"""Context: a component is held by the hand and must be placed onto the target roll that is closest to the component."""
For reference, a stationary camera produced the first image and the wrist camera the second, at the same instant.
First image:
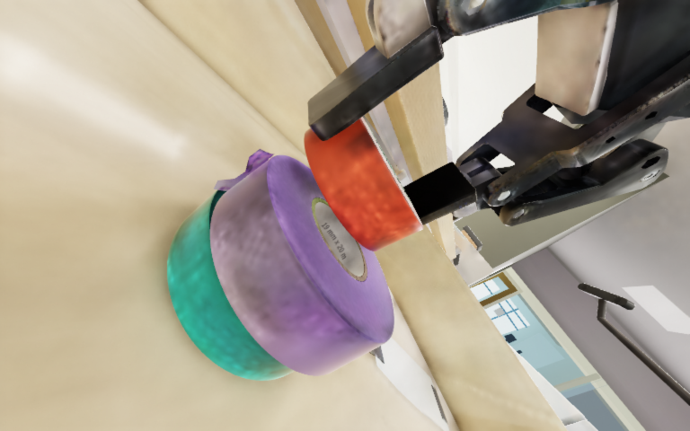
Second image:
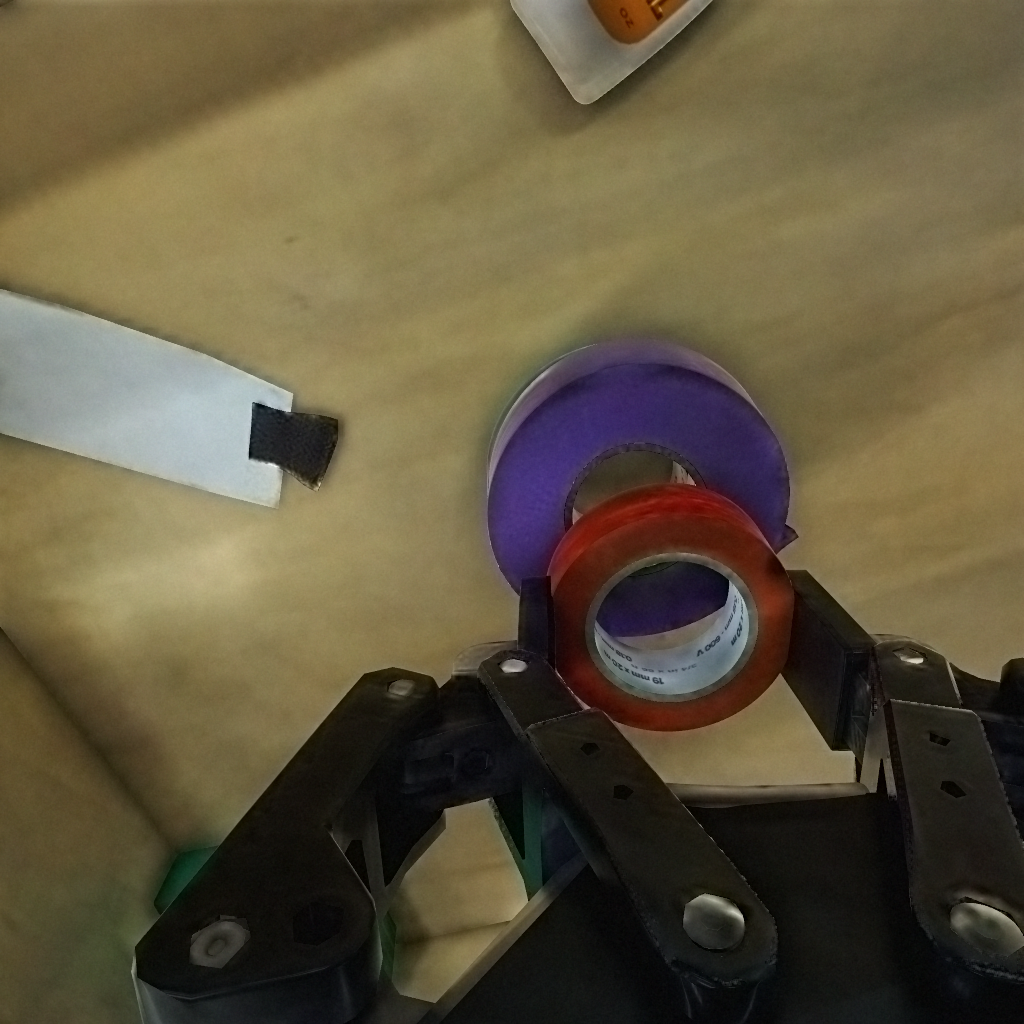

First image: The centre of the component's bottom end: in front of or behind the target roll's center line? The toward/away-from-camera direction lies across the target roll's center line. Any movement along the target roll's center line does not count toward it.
Behind

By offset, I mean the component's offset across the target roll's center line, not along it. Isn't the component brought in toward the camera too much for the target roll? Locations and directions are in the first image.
No

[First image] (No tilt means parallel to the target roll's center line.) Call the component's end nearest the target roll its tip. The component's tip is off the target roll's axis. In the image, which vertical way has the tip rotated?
Up

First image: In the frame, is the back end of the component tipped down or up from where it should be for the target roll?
down

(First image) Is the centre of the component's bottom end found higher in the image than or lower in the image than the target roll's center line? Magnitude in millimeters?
Higher, 13 mm

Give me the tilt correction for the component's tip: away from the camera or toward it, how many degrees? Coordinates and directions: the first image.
Toward the camera, 5°

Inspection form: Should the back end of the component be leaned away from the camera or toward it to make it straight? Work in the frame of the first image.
The back end should be leaned 5° away from the camera.

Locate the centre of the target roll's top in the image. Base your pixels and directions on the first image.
[342, 236]

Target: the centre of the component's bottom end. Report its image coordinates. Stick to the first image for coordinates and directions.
[346, 191]

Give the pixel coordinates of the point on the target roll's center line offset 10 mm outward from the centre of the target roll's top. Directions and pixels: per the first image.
[365, 221]

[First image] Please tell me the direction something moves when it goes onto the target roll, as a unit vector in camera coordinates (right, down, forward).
[-0.82, 0.53, 0.23]

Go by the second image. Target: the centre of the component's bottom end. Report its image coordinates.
[658, 589]

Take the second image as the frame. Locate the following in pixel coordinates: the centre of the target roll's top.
[635, 514]

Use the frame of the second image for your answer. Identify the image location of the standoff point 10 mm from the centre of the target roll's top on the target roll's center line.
[641, 533]

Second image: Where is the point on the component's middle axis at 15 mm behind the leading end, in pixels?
[669, 619]

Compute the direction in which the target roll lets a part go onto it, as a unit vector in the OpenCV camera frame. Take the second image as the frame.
[0.02, -0.43, 0.90]

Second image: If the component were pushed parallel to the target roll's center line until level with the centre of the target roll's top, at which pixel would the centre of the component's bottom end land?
[652, 569]

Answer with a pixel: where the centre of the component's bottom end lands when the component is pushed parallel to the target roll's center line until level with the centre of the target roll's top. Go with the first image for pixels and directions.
[328, 203]

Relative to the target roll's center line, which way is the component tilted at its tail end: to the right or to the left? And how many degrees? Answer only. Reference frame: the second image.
Right, 2°

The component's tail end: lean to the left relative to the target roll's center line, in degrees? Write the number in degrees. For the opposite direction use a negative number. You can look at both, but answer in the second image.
-2
